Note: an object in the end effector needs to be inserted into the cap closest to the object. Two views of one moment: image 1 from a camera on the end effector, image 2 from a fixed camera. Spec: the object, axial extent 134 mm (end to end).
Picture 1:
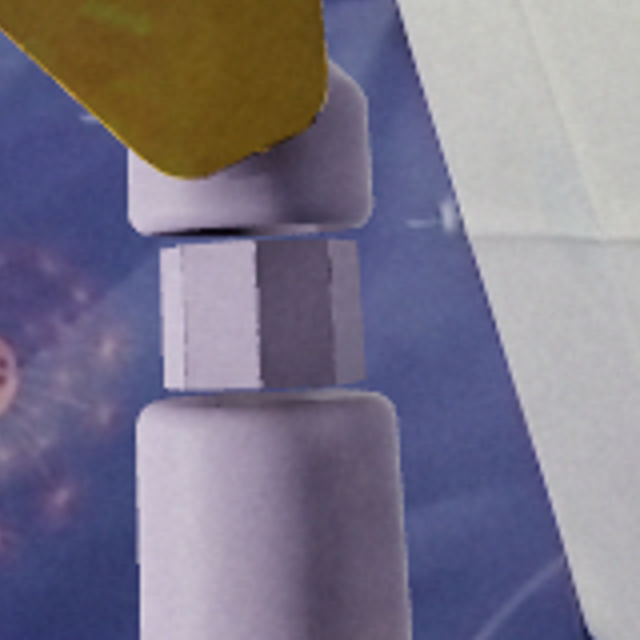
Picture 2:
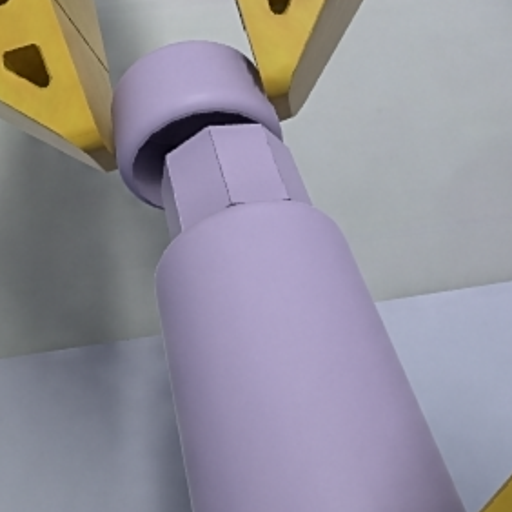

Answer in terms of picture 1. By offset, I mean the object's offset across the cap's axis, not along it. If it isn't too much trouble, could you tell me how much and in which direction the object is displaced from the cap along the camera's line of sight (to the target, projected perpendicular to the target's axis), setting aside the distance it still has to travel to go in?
2.3 mm toward the camera
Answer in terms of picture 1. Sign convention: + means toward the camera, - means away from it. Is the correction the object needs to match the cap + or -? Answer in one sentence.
The correction is -.
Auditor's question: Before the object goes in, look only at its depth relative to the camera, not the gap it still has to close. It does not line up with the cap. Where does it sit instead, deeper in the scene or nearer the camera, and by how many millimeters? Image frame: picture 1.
Nearer the camera, 2.3 mm
